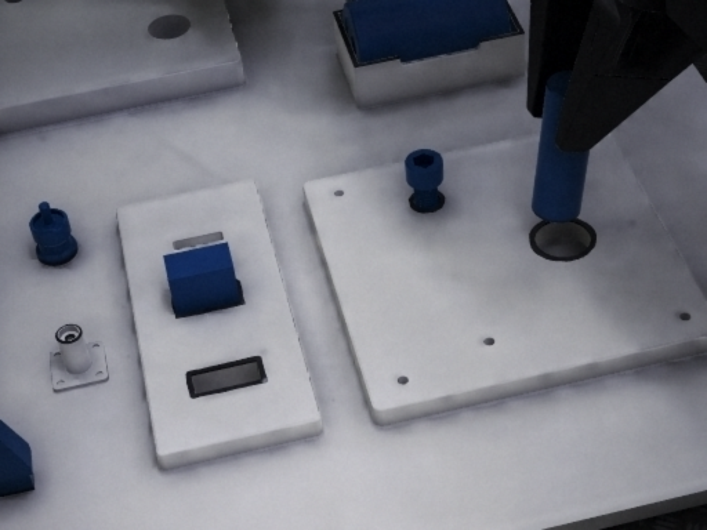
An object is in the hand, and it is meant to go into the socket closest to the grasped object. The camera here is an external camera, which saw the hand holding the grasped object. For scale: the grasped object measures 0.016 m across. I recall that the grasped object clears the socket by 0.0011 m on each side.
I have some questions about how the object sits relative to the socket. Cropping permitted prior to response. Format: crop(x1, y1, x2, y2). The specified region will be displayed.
crop(480, 100, 670, 290)
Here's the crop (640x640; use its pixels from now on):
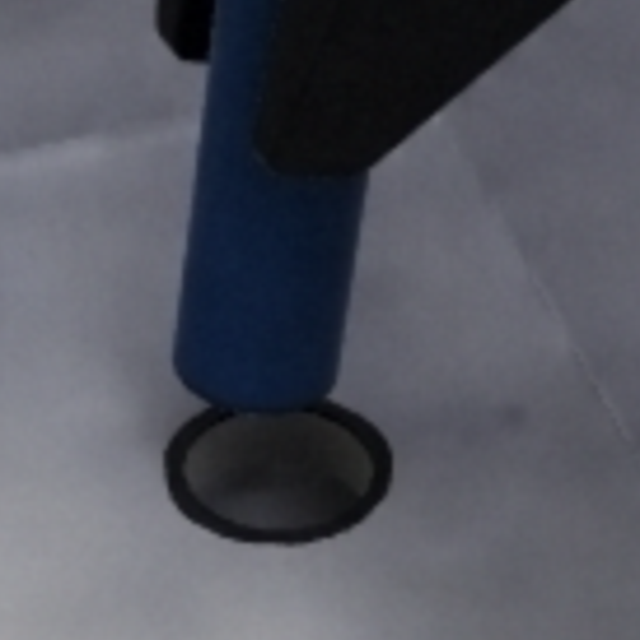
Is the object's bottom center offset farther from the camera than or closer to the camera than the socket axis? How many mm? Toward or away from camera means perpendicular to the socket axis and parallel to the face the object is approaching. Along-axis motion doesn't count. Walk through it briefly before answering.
Bottom at [254, 367], socket at [278, 466]
Gap along the axis ≈ 10.2 mm
Pushed straight in, it lands at [253, 444]
Its miss has a component of 21.1 px farther from the camera
Scale that way ≈ 6.93 px/mm
Offset = 21.1 / 6.93 = 3.0 mm
Answer: 3.0 mm farther
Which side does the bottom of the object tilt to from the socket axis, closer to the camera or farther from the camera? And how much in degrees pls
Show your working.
Bottom at [254, 367]
20 mm back along its center line: [277, 201]
If it were straight, that would be at [257, 208]
The difference has a component of 8.0 px farther from the camera
At about 6.83 px/mm, that's 8.0 / 6.83 = 1.2 mm
Its upper end leans asin(1.2 / 20) = 3° that way, so its bottom points closer to the camera
Answer: 3 degrees closer
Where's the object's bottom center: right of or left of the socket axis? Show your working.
Bottom at [254, 367], socket at [278, 466]
Gap along the axis ≈ 10.2 mm
Pushed straight in, it lands at [253, 444]
Its miss has a component of 25.2 px left
Scale that way ≈ 10.36 px/mm
Offset = 25.2 / 10.36 = 2.4 mm
Answer: Left
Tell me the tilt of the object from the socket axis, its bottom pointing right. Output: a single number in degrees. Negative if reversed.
-5
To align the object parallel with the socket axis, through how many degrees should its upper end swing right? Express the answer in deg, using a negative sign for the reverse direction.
-5
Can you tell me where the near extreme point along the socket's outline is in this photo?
[276, 530]
